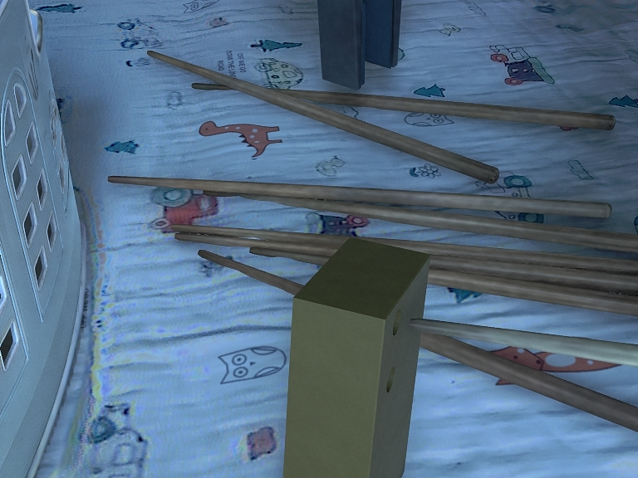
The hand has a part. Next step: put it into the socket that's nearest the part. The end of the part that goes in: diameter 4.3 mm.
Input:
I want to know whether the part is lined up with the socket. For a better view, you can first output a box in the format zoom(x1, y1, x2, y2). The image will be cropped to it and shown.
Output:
zoom(370, 260, 510, 400)
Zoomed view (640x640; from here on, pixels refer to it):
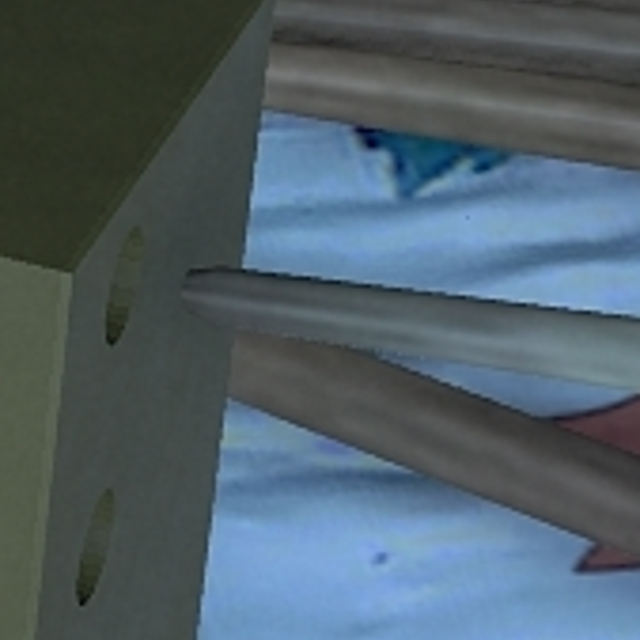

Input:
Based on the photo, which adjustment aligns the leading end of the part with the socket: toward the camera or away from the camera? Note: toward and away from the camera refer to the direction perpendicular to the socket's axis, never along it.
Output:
Toward

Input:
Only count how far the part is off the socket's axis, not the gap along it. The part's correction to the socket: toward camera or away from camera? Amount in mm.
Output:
Toward camera, 3.3 mm.

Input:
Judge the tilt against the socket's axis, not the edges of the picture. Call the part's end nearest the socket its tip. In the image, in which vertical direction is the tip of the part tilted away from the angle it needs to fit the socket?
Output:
Down

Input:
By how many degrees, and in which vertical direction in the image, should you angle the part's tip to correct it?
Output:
5° up

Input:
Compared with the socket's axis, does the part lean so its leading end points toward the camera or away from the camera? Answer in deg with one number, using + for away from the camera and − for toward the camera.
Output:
5

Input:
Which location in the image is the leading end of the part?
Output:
(188, 290)

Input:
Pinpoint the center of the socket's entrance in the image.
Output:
(124, 285)

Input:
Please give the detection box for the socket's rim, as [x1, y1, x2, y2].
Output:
[105, 225, 143, 345]

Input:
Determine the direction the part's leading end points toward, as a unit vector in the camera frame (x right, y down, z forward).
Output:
[-0.92, -0.10, 0.39]

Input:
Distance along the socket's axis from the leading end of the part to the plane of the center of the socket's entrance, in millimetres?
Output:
3.3 mm

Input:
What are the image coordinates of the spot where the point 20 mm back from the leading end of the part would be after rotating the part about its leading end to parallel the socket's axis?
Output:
(504, 366)
